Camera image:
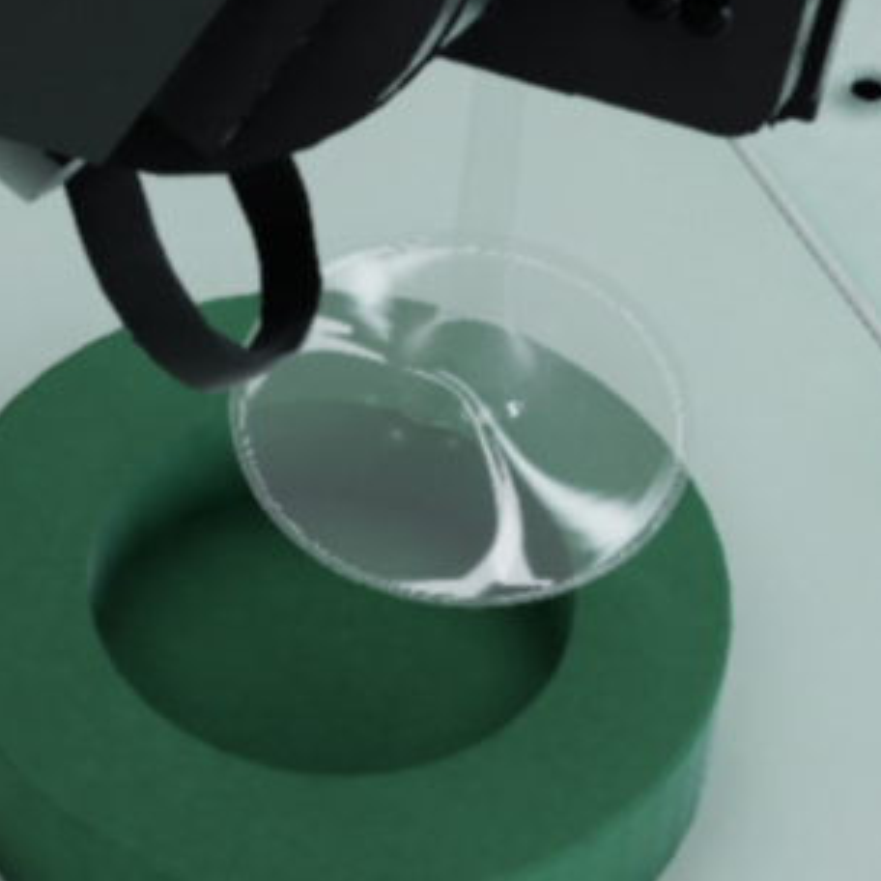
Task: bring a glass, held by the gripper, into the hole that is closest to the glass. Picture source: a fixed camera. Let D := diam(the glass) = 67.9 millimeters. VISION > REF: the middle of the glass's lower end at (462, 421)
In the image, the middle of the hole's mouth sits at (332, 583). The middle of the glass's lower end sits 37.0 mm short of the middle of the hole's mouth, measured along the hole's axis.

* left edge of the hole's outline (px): (89, 558)
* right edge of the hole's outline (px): (575, 608)
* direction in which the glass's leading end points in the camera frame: [-0.07, 0.59, 0.80]
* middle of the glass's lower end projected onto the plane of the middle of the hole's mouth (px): (443, 584)
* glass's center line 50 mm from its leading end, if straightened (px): (489, 184)
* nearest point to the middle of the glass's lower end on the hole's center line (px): (347, 420)
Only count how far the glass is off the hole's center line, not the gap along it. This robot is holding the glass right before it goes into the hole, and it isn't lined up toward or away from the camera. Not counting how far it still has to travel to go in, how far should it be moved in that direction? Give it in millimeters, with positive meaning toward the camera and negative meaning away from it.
+2.0 mm
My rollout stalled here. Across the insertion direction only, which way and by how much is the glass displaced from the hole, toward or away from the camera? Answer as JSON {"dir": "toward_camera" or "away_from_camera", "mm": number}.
{"dir": "away_from_camera", "mm": 2.0}
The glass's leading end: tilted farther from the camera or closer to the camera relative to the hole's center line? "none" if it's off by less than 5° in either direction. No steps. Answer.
none
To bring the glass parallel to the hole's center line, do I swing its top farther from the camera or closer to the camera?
farther
